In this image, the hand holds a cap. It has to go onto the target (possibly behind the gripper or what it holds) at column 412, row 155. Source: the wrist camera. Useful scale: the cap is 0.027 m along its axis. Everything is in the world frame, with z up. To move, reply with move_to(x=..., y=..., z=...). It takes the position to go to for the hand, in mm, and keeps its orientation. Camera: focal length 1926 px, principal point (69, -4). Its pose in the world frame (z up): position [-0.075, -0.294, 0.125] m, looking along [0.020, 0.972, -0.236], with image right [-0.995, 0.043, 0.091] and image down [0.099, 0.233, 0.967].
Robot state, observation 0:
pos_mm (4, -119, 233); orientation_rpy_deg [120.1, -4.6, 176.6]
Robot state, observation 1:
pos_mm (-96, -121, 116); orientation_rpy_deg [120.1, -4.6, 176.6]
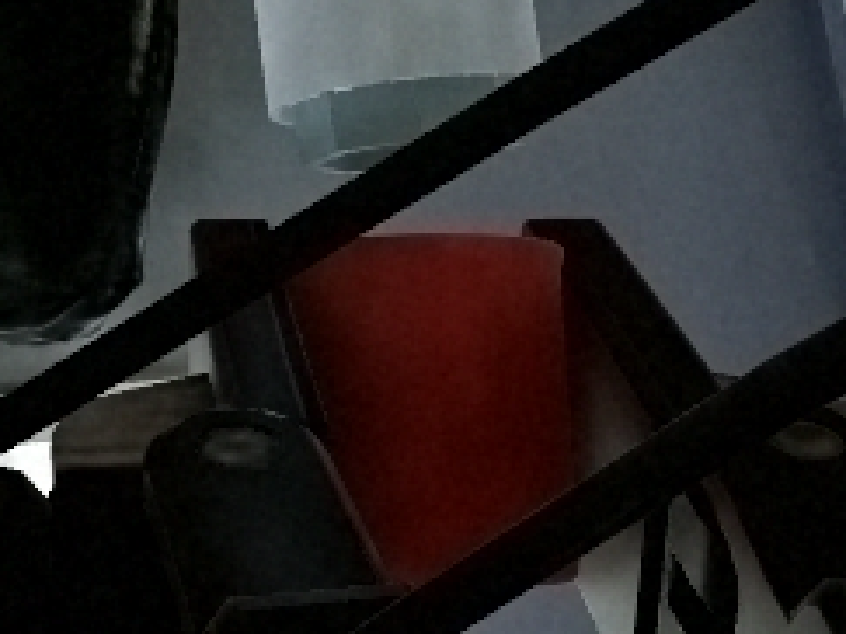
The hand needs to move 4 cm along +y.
move_to(x=-96, y=-81, z=116)

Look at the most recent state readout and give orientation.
[120.1, -4.6, 176.6]

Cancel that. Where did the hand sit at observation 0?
(4, -119, 233)
